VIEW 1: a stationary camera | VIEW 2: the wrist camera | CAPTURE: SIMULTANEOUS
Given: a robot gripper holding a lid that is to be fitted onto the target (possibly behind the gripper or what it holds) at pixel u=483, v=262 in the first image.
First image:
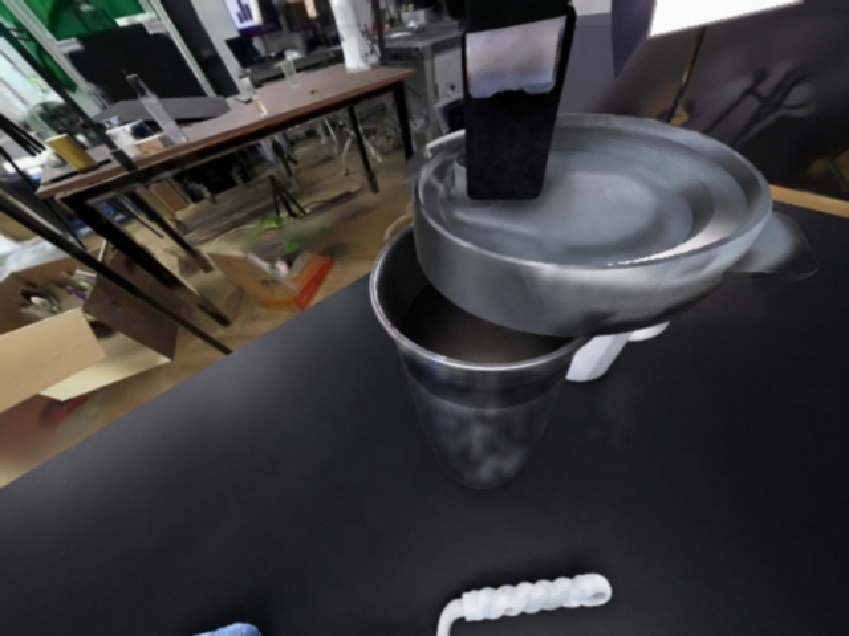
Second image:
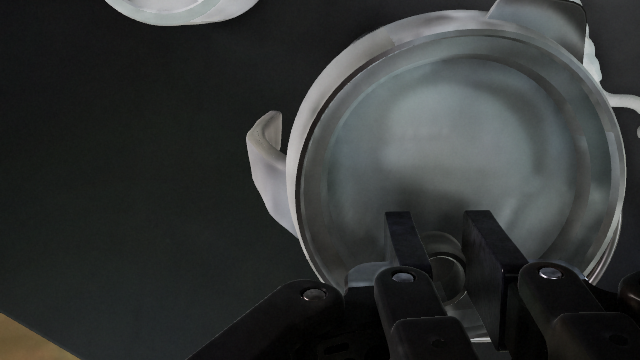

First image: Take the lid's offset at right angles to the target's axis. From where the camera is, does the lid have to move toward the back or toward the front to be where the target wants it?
front

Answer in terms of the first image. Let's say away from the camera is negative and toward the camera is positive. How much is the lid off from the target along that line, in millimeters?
-16.1 mm

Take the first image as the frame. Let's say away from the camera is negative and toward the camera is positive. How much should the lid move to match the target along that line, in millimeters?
+16.1 mm

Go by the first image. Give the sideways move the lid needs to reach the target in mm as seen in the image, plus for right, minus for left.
-19.8 mm
